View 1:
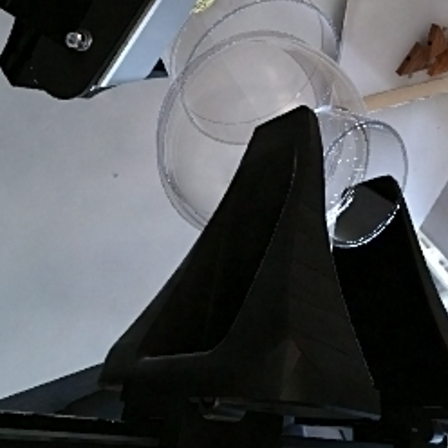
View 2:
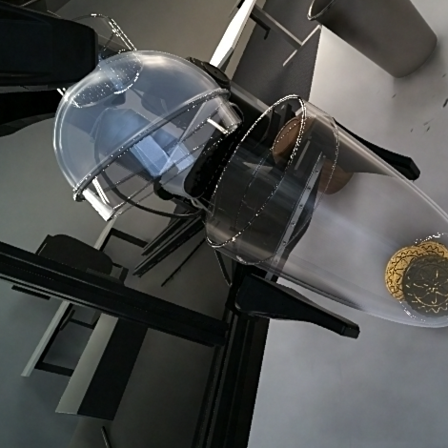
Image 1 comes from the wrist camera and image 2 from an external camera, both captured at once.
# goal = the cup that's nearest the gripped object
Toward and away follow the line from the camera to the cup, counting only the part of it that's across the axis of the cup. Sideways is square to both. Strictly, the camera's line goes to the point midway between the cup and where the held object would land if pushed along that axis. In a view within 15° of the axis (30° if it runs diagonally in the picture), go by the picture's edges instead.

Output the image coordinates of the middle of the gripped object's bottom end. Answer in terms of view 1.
[247, 130]
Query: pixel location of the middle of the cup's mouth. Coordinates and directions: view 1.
[267, 79]
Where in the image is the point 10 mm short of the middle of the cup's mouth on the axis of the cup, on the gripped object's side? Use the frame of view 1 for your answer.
[275, 90]
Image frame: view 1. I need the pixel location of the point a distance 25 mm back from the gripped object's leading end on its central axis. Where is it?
[277, 144]
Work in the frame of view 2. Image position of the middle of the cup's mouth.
[249, 166]
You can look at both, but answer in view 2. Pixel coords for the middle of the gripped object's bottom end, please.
[179, 169]
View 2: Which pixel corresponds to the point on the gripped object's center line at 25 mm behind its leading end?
[146, 129]
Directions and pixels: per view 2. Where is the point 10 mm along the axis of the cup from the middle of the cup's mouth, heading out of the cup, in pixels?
[232, 156]
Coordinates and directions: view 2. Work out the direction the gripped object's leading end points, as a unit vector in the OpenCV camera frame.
[0.60, 0.79, 0.14]
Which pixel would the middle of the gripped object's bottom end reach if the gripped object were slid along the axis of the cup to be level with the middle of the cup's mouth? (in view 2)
[225, 194]
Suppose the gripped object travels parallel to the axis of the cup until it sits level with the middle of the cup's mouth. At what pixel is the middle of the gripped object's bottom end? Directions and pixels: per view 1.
[226, 95]
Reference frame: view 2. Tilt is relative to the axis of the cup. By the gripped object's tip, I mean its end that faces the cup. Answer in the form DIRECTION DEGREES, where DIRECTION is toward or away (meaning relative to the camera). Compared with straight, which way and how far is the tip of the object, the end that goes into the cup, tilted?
toward 12.5
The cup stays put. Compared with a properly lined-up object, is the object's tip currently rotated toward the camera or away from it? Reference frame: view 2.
The tip is rotated 12.5° toward the camera.
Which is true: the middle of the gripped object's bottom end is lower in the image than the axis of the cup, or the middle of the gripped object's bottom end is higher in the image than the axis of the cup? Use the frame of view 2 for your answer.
Lower
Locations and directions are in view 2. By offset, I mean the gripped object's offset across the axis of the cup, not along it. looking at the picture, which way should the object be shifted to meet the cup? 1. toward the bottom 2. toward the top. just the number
2
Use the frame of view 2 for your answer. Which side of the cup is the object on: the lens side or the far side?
the far side
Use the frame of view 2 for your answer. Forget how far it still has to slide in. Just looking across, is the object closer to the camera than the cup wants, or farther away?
farther away
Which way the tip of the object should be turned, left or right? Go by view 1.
It should be turned to the right.
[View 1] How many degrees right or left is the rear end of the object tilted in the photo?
18.3° right.
